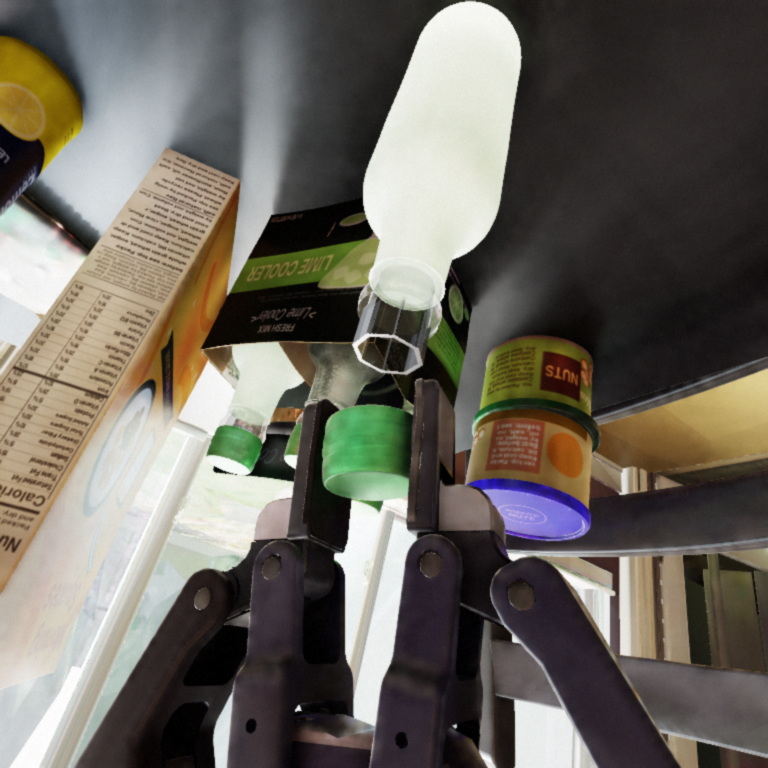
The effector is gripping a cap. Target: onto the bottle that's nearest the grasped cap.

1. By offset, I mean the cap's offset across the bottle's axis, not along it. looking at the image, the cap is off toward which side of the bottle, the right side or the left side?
the right side

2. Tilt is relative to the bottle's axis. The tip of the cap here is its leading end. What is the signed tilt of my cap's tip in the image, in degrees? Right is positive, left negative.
-12°

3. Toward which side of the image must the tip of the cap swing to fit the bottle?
Right

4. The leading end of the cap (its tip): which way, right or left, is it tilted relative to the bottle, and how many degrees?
Left, 12°
